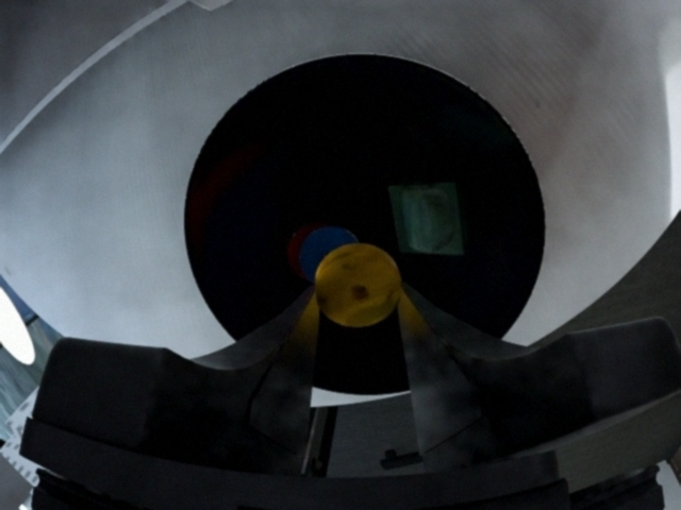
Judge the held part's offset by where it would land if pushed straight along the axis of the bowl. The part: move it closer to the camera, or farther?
Closer

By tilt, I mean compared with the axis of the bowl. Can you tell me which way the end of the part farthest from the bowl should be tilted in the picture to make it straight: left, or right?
Left

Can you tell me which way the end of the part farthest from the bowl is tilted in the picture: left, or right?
Right
